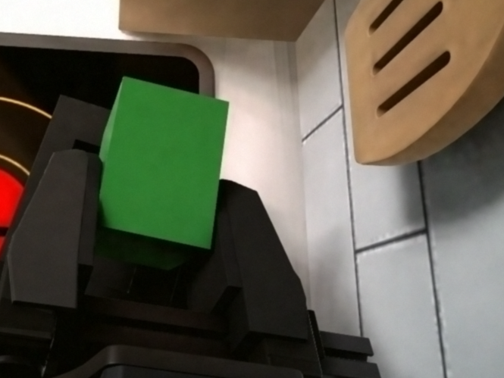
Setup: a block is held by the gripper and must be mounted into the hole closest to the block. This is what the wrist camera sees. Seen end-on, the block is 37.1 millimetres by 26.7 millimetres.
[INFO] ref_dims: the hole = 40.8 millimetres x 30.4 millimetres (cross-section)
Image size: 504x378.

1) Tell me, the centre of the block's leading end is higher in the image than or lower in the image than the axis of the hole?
Higher

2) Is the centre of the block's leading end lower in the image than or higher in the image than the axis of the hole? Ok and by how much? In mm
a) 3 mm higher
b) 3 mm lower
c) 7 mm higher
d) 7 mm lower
a

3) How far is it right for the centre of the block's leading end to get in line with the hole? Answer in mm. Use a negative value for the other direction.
-10

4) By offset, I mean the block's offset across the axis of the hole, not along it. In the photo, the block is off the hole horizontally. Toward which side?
The right side

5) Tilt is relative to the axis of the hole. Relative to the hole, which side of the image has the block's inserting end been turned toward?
Left

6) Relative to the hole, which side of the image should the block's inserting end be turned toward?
Right

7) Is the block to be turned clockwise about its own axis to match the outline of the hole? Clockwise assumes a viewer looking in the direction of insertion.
Yes

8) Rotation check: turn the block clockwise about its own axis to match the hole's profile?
Yes

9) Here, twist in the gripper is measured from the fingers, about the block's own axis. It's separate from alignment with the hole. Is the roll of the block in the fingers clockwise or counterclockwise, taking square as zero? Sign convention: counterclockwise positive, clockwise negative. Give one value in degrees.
-3
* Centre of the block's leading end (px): (135, 200)
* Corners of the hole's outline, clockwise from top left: (75, 138), (167, 167), (128, 293), (30, 261)
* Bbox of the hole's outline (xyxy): [30, 138, 167, 293]
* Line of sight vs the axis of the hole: 13°
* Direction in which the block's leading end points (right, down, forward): [-0.17, 0.29, 0.94]

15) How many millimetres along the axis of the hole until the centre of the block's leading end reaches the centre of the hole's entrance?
Hard to tell when looking along the axis: roughly 0 to 16 mm. A side view would settle it.
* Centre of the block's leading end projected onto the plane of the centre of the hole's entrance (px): (134, 204)
